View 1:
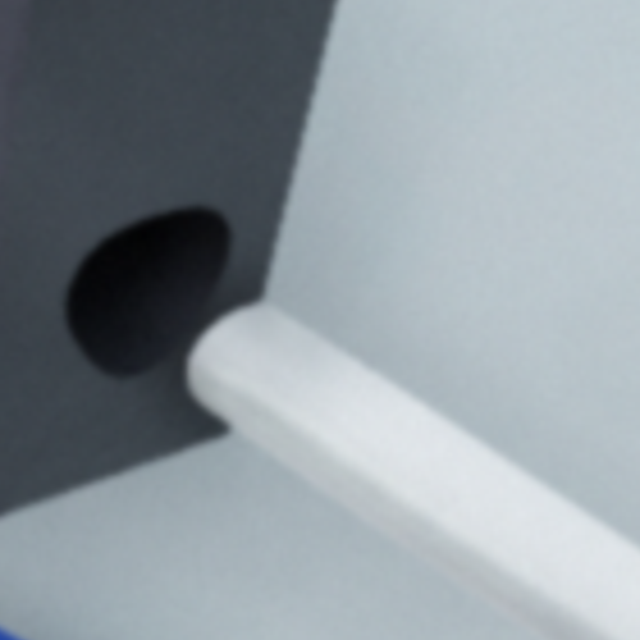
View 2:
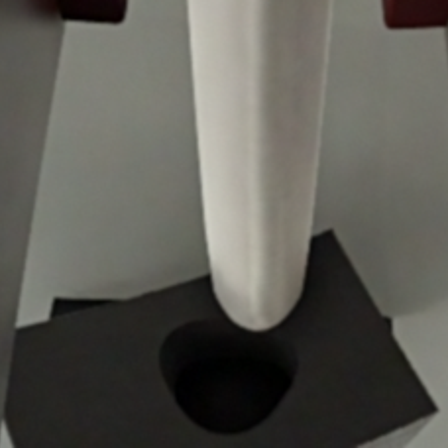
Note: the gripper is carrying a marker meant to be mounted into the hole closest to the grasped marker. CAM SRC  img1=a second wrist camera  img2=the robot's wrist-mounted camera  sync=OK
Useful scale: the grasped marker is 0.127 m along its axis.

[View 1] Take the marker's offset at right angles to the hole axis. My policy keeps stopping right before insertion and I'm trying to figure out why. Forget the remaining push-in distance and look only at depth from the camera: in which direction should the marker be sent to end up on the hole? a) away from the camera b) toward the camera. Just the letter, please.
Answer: b
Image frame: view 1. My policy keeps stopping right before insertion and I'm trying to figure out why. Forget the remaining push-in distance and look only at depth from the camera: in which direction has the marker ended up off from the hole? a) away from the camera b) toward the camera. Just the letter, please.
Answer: a
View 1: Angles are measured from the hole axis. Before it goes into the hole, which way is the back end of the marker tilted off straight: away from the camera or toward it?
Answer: The back end is tilted 9° away from the camera.
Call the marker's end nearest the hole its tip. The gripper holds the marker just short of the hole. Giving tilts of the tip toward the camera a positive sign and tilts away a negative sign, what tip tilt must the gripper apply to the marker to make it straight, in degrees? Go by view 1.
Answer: -9°
